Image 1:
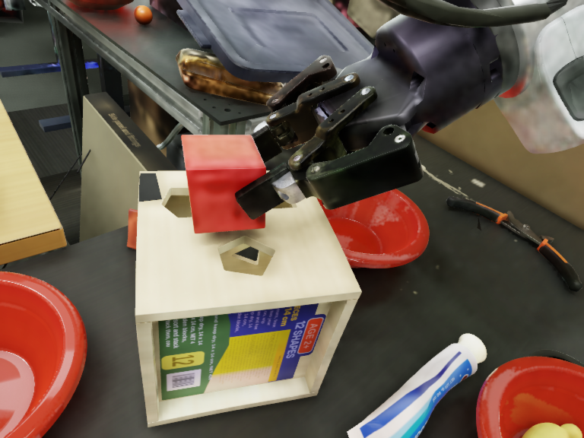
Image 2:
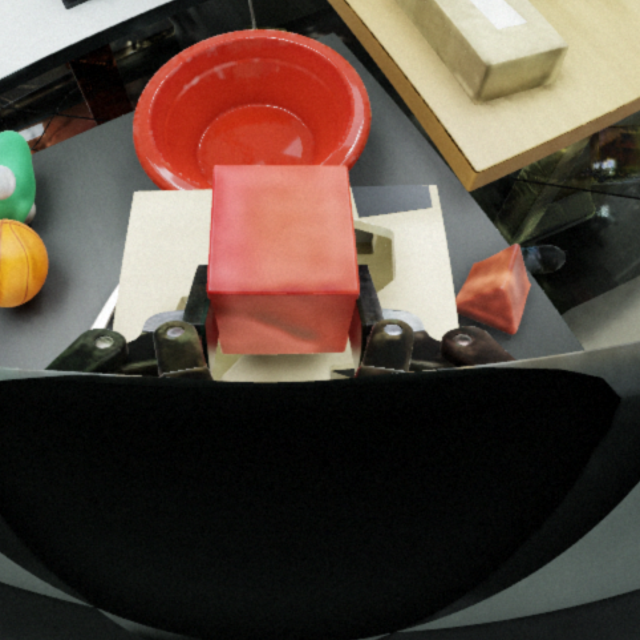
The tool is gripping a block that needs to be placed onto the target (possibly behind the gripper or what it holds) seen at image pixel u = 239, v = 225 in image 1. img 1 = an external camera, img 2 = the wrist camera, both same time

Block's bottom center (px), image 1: [225, 210]
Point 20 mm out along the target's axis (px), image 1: [242, 203]
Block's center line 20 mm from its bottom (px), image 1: [226, 186]
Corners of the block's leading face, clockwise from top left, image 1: [187, 192], [252, 189], [266, 228], [194, 234]
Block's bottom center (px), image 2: [282, 296]
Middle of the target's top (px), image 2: [283, 335]
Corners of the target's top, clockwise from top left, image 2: [133, 190], [437, 182], [475, 502], [91, 500]
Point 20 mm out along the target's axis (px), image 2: [282, 319]
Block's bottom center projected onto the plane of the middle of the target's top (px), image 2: [283, 309]
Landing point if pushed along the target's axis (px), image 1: [224, 225]

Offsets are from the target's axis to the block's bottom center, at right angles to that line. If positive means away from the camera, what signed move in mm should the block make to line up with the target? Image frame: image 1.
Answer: +2.5 mm

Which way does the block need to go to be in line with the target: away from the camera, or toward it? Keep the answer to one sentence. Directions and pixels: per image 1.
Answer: It needs to go away from the camera.

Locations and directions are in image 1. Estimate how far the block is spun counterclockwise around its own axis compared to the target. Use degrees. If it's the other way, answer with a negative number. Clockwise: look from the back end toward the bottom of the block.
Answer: 1.1

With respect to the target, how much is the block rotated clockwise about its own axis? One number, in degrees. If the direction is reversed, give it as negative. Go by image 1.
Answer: -1.1

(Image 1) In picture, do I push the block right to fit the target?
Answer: Yes
